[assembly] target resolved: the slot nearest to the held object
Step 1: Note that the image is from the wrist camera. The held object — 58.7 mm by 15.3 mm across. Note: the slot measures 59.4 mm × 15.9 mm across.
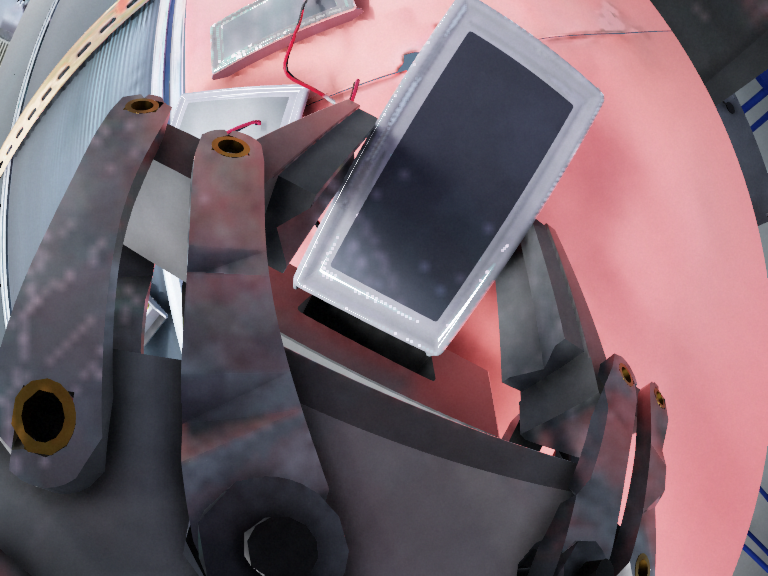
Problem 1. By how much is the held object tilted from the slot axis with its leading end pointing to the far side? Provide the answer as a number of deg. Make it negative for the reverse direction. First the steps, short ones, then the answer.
If it were straight, the held object would be seen about 56° from end-on
It's seen about 64° from end-on
Its back end leans 64 - 56 = 8° to the far side, so its leading end points to the near side
So: -8
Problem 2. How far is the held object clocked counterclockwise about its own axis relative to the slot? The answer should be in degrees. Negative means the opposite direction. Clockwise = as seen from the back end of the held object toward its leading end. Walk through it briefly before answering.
Across its leading end, its midline runs from [293, 286] to [428, 355]
Matched to the slot, that would run from [294, 285] to [429, 357]
So it's rolled about 3° counterclockwise
So: 3
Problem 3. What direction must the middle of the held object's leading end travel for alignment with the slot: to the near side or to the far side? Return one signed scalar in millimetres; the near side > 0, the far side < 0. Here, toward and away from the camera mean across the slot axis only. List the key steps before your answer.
Leading end at [363, 323], slot at [371, 336]
Gap along the axis ≈ 6.9 mm
Pushed straight in, it lands at [355, 335]
Its miss has a component of 9.0 px to the near side
Scale that way ≈ 1.54 px/mm
Offset = 9.0 / 1.54 = 5.8 mm
So: -5.8
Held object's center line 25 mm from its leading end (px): [398, 265]
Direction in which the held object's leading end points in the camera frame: [-0.50, 0.81, 0.33]
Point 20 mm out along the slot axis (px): [397, 298]
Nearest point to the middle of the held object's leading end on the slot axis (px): [380, 323]
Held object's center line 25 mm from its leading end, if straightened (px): [398, 269]
